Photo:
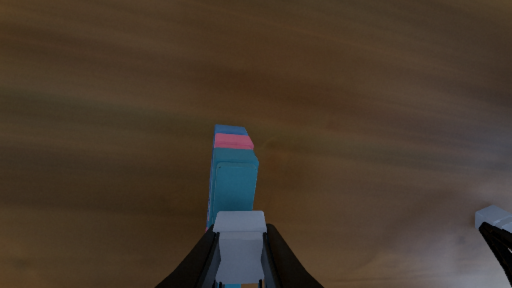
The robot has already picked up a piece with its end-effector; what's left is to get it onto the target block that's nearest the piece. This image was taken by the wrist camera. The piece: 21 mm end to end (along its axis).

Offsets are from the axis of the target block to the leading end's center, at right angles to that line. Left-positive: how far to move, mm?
1.2 mm

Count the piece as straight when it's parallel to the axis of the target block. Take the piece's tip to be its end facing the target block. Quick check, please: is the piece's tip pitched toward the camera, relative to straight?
No

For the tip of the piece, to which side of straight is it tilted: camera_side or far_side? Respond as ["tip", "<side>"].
["tip", "far_side"]

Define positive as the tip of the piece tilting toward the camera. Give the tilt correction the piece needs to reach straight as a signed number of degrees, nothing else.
11

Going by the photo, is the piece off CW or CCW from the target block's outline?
It's off 6° CCW.

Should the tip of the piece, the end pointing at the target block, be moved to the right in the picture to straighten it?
No

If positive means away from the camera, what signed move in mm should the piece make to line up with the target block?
-10.8 mm
